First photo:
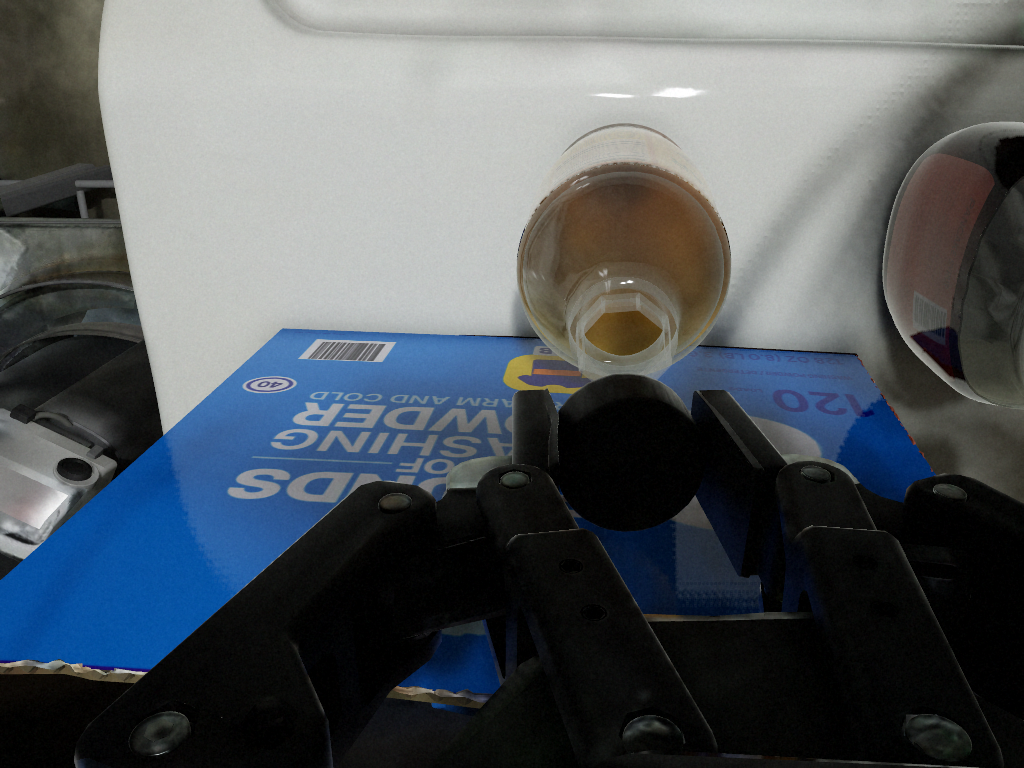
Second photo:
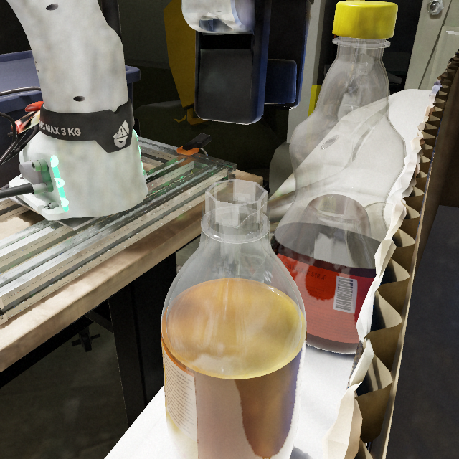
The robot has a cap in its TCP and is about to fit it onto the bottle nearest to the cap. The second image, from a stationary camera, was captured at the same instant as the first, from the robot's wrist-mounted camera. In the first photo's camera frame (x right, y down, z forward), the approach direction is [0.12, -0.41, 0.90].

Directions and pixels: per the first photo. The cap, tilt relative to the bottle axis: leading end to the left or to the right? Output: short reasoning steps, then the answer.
Leading end at [621, 440]
10 mm back along its center line: [630, 461]
If it were straight, that would be at [621, 464]
The difference has a component of 9.0 px to the right
At about 5.14 px/mm, that's 9.0 / 5.14 = 1.8 mm
Its back end leans asin(1.8 / 10) = 10° that way, so its leading end points to the left
So: left
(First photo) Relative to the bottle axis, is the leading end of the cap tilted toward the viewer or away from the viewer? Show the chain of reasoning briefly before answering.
Leading end at [621, 440]
10 mm back along its center line: [630, 461]
If it were straight, that would be at [621, 464]
The difference has a component of 2.2 px toward the viewer
At about 4.44 px/mm, that's 2.2 / 4.44 = 0.5 mm
Its back end leans asin(0.5 / 10) = 3° that way, so its leading end points away from the viewer
So: away
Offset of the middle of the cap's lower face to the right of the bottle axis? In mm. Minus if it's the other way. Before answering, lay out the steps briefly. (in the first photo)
Leading end at [621, 440], bottle at [624, 350]
Gap along the axis ≈ 36.7 mm
Pushed straight on, it lands at [621, 370]
Its miss has a component of 3.1 px to the left
Scale that way ≈ 4.08 px/mm
Offset = 3.1 / 4.08 = 0.8 mm
So: -0.8
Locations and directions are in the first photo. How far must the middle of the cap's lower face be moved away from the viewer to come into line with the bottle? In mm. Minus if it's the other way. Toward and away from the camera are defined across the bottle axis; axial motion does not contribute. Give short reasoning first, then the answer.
The first photo: leading end at [621, 440], bottle at [624, 350]
The second photo: leading end at [251, 99], bottle at [236, 191]
Let g be the gap along the axis, d the offset away from the first photo's camera, and s the offset to the right in the first photo
s ≈ -0.8 mm
In the first photo it looks 18.6 mm out along the axis: 0.37 g + 0.93 d = 18.6
In the second photo it looks 31.8 mm out along the axis: 0.9 g - 0.16 d + 0.41 s = 31.8
Solving: g = 36.7 mm, d = 5.4 mm
So: -5.4
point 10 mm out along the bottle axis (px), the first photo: [624, 366]
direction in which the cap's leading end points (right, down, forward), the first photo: [-0.05, -0.36, 0.93]
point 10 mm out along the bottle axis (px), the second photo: [237, 167]
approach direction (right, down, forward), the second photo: [-0.01, 0.86, 0.51]
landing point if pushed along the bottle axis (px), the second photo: [248, 194]
